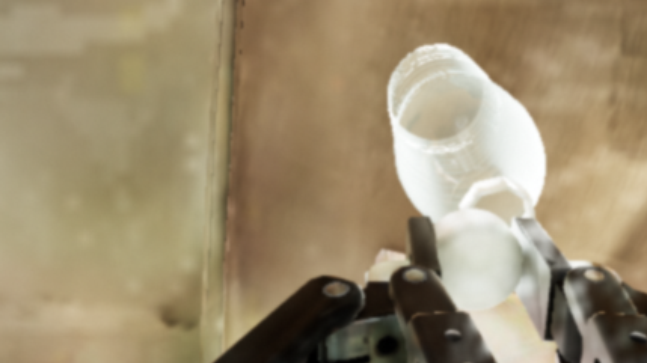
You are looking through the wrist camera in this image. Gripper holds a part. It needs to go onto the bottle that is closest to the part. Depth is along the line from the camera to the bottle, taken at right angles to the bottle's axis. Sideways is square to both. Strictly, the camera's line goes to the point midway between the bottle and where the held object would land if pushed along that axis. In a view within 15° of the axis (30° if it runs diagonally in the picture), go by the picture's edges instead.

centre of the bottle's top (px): [499, 220]
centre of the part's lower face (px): [469, 252]
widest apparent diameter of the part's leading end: 93 px
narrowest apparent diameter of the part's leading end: 85 px
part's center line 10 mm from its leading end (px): [475, 265]
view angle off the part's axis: 25 deg
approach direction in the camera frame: [-0.01, -0.37, 0.93]
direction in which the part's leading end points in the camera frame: [-0.02, -0.26, 0.97]
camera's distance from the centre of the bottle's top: 17.6 cm
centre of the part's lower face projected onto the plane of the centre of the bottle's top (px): [465, 240]
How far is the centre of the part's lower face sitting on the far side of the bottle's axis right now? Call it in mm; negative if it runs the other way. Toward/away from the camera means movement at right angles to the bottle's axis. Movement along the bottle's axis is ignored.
2.6
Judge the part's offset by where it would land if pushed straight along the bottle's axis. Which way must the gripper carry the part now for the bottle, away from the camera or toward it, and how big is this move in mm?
Toward the camera, 2.6 mm.
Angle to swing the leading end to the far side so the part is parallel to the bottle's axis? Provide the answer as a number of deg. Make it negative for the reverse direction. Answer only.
-6
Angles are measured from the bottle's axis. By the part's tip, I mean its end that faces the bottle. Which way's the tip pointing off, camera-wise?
Away from the camera.
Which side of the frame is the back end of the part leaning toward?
Right
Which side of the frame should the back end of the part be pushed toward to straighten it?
Left
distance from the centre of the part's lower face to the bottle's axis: 13.2 mm
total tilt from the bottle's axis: 7 deg
